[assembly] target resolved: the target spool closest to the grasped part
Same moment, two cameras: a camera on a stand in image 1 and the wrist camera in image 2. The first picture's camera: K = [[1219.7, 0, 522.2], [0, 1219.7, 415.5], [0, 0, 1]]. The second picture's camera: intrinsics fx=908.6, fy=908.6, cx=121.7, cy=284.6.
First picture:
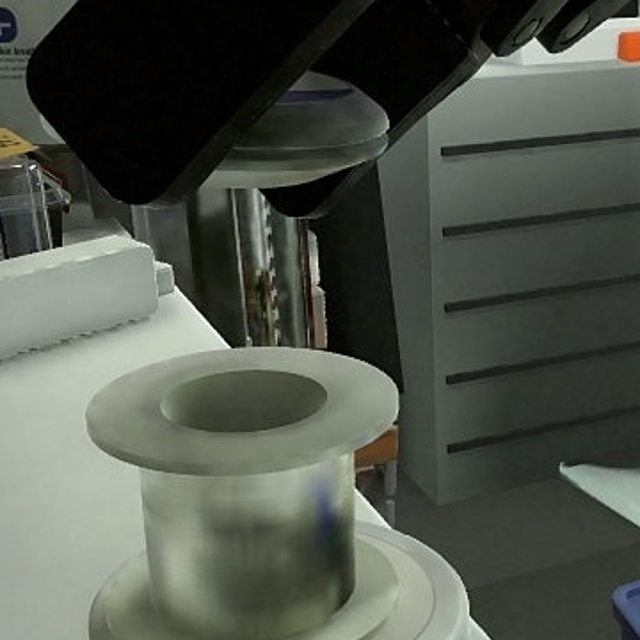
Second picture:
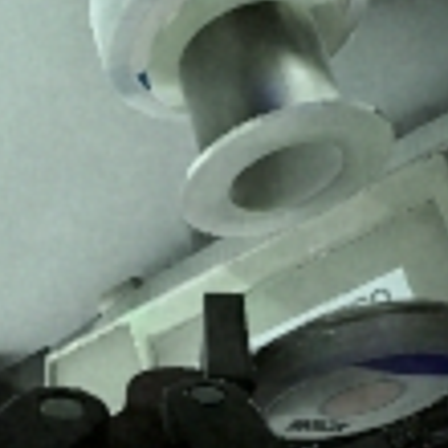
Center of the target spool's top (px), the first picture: x=244, y=398
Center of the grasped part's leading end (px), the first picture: x=220, y=164
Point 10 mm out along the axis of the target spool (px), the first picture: x=238, y=333
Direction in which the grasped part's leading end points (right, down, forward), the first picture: [-0.10, 0.92, 0.39]
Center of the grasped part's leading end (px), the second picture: x=342, y=340
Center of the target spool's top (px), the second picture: x=287, y=179
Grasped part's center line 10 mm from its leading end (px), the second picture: x=359, y=392
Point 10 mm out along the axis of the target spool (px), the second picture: x=302, y=224
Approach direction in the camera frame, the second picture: [-0.21, -0.89, 0.41]
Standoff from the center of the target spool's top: 33.8 mm
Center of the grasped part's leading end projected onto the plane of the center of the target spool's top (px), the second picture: x=287, y=179
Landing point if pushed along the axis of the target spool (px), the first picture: x=242, y=398
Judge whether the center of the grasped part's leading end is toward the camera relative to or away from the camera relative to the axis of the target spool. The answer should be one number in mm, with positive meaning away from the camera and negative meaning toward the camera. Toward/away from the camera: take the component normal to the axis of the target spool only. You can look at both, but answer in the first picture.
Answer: -0.1
